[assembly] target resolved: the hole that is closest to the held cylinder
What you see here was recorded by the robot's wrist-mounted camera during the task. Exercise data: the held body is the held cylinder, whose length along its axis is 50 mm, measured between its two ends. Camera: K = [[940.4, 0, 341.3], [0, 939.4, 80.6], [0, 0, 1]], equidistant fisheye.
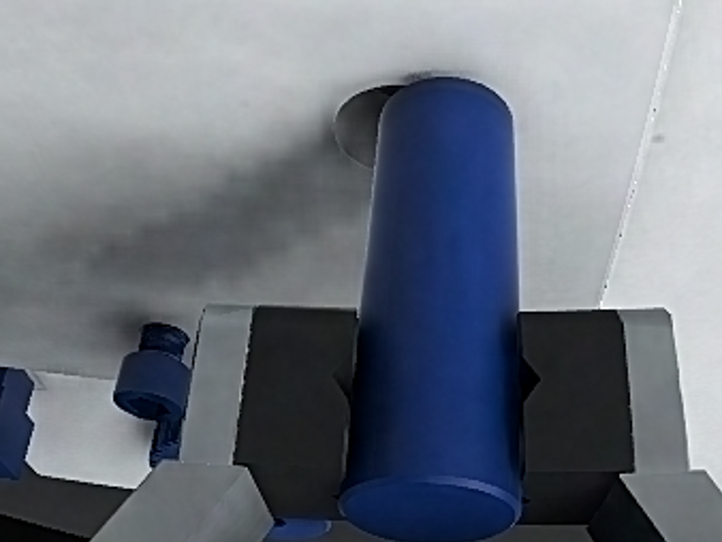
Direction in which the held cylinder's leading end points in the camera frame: [0.10, -0.67, 0.74]
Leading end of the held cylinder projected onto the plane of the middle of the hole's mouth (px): [446, 113]
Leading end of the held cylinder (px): [446, 124]
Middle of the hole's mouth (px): [400, 132]
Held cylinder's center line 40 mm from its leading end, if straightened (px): [433, 432]
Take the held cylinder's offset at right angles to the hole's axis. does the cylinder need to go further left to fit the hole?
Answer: yes
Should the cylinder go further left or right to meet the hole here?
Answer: left
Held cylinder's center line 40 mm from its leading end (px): [434, 421]
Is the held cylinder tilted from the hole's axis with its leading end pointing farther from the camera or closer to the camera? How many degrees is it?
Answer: Farther, 4°
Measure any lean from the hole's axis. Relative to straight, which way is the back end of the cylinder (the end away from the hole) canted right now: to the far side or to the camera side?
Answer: Camera side
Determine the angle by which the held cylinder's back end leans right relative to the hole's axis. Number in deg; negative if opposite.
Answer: 0
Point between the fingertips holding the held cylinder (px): [436, 323]
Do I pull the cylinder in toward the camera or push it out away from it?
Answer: Push it out away from the camera, 4.0 mm.
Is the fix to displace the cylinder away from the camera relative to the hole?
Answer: Yes
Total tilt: 4°
